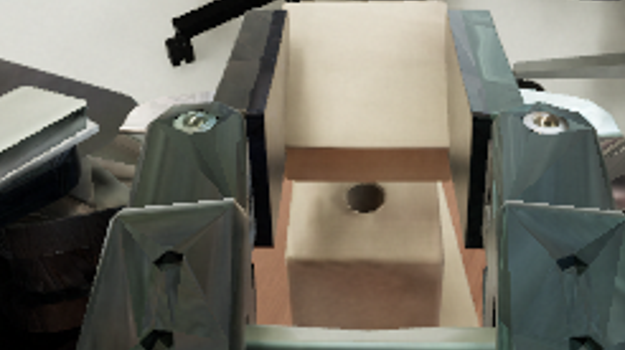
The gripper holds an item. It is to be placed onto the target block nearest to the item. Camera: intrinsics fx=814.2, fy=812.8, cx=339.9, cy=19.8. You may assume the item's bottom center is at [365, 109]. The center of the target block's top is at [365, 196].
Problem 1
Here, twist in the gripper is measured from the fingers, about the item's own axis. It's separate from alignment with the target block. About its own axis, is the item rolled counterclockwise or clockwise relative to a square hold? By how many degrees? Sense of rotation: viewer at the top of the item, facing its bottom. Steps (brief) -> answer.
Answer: Across its bottom, its midline runs from [284, 109] to [446, 108]
Square in the fingers, that would run from [284, 108] to [446, 109]
So it's rolled about 1° counterclockwise
Final answer: 1° counterclockwise

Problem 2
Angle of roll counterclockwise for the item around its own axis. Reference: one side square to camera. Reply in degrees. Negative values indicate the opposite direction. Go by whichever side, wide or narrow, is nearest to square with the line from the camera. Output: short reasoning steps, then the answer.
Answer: Across its bottom, its midline runs from [284, 109] to [446, 108]
Square to the camera, that would run from [284, 108] to [446, 109]
So it's rolled about 1° counterclockwise
Final answer: 1

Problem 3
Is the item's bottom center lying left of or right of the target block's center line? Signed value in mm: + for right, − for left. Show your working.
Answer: Bottom at [365, 109], target block at [365, 196]
Gap along the axis ≈ 21.3 mm
Pushed straight on, it lands at [364, 189]
Its miss has a component of 0.8 px left
Scale that way ≈ 5.04 px/mm
Offset = 0.8 / 5.04 = 0.2 mm
Final answer: -0.2

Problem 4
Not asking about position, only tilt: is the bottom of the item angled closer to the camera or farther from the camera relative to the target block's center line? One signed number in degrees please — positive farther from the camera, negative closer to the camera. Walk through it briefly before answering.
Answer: Bottom at [365, 109]
10 mm back along its center line: [365, 82]
If it were straight, that would be at [366, 66]
The difference has a component of 12.6 px closer to the camera
At about 3.59 px/mm, that's 12.6 / 3.59 = 3.5 mm
Its top leans asin(3.5 / 10) = 20° that way, so its bottom points farther from the camera
Final answer: 20

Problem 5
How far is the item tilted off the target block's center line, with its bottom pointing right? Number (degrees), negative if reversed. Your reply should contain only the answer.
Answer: 0
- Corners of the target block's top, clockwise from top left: [296, 141], [435, 142], [446, 260], [284, 258]
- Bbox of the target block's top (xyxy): [284, 141, 446, 260]
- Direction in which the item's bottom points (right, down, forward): [0.02, 0.56, 0.83]
